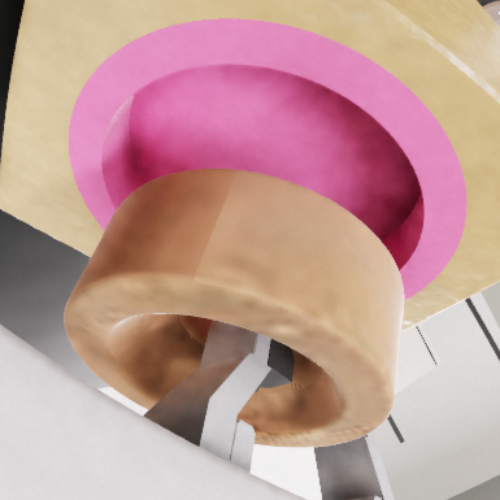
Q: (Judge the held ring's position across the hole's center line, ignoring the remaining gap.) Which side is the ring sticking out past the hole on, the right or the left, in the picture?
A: right
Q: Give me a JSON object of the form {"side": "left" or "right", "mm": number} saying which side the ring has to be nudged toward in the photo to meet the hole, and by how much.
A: {"side": "left", "mm": 5}
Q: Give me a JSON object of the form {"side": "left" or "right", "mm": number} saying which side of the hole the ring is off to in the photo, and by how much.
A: {"side": "right", "mm": 5}
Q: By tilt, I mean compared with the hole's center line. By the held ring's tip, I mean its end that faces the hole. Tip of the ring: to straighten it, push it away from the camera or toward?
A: Toward
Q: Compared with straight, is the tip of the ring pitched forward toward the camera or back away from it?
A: The tip is pitched back away from the camera.
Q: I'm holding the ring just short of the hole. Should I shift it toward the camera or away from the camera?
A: I should shift it toward the camera.
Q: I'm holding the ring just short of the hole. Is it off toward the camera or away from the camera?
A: It's off away from the camera.
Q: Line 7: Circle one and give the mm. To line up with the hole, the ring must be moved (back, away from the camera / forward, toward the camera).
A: Forward, toward the camera, 14 mm
